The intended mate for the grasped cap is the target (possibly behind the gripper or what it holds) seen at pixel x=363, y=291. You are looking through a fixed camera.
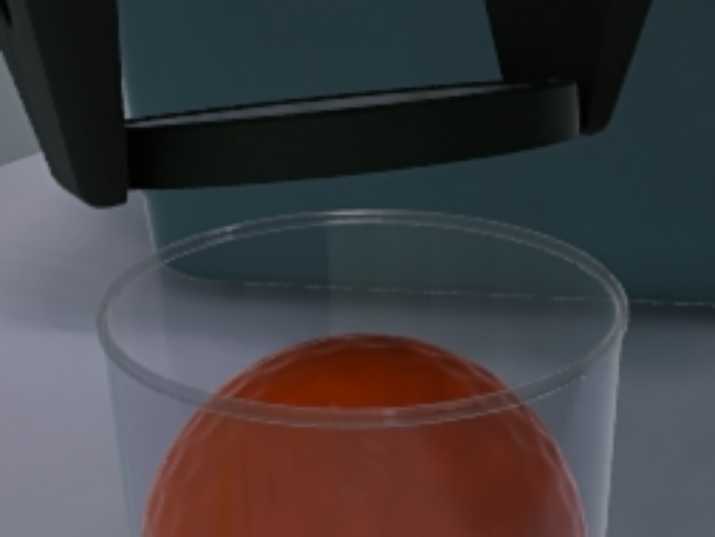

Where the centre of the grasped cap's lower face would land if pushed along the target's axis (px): (335, 231)
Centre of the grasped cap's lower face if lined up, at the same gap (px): (361, 207)
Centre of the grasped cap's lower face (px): (333, 155)
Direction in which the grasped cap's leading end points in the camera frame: [0.10, 0.96, 0.26]
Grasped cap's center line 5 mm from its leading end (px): (327, 102)
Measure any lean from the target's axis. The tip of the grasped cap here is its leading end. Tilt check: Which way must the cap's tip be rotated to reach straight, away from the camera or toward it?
The tip must be rotated 11.8° away from the camera.
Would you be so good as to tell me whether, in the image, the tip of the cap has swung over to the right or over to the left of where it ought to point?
It has swung 4.6° over to the right.
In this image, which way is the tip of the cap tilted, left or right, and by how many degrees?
Right, 4.6 degrees
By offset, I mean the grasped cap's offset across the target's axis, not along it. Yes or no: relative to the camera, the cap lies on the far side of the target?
Yes
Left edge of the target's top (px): (96, 297)
